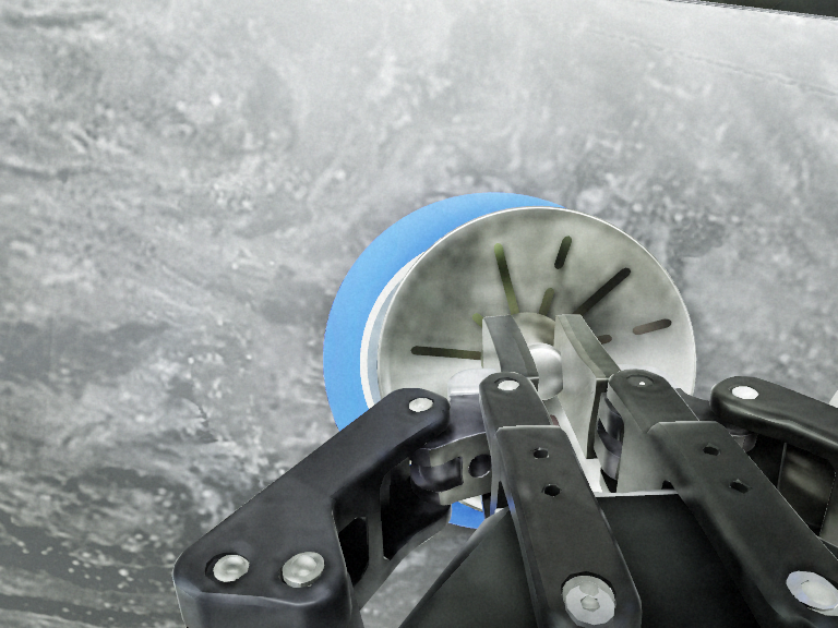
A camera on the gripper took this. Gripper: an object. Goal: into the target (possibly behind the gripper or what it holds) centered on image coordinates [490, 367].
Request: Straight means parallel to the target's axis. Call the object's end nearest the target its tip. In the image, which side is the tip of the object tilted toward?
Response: Left

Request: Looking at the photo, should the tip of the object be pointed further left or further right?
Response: It should be pointed further right.

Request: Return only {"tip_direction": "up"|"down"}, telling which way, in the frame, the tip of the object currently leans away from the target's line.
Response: {"tip_direction": "down"}

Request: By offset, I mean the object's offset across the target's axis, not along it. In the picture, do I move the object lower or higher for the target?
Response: Move it lower in the picture.

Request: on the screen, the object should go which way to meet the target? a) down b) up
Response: a

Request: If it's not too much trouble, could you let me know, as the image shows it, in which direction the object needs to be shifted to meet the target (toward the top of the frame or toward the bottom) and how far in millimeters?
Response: Toward the bottom of the frame, 4.0 mm

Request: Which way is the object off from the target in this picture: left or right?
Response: right

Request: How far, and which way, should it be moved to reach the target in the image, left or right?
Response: 10.1 mm left

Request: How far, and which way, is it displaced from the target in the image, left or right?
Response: 10.1 mm right
